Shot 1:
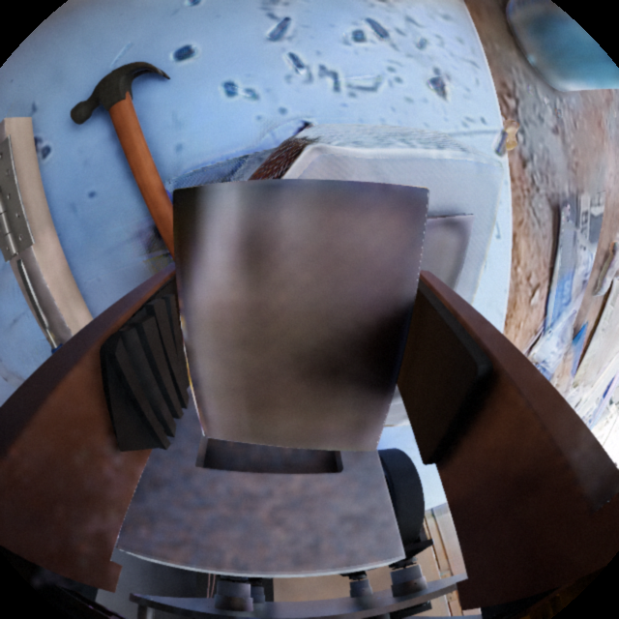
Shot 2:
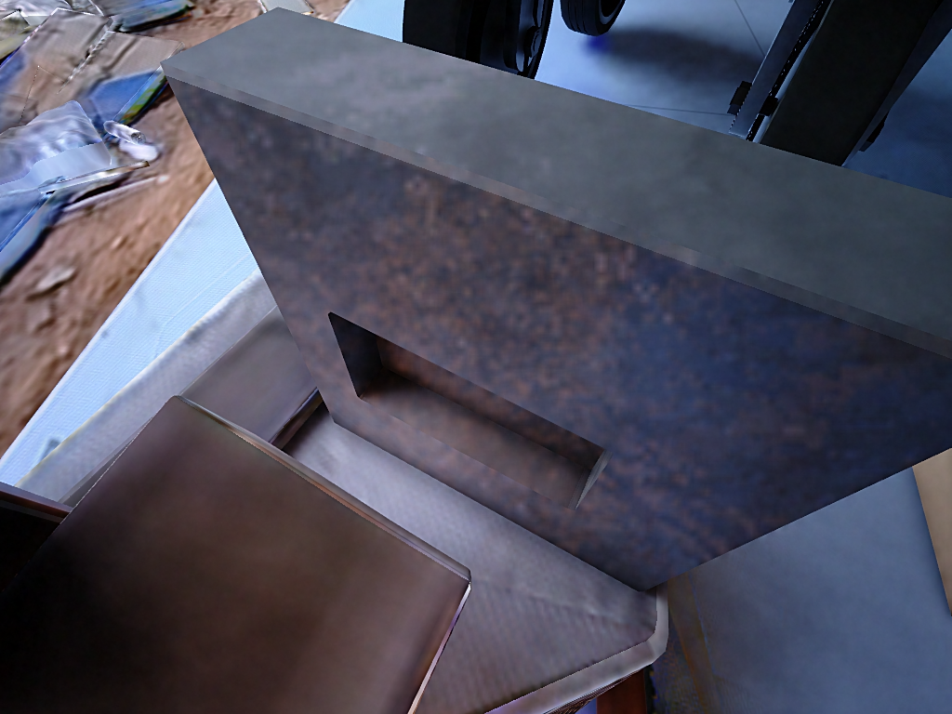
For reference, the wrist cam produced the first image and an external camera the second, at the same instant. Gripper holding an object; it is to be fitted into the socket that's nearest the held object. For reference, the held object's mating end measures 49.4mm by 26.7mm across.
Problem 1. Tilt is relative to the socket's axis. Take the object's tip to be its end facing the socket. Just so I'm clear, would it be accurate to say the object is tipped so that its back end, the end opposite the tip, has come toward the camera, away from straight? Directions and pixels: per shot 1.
No
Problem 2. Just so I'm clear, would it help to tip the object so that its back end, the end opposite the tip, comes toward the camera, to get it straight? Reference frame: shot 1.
Yes
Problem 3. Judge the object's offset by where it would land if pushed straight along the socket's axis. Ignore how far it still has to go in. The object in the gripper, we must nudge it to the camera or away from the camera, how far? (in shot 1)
Away from the camera, 8 mm.
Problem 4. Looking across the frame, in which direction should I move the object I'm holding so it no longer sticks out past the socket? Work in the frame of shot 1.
To the left.
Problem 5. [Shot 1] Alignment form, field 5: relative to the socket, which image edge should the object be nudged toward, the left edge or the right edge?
Left edge
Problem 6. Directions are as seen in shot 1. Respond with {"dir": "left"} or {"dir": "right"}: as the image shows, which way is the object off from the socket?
{"dir": "right"}
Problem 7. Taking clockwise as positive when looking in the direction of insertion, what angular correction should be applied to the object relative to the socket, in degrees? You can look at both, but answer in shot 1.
-5°
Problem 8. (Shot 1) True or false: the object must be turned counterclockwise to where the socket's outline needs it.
True
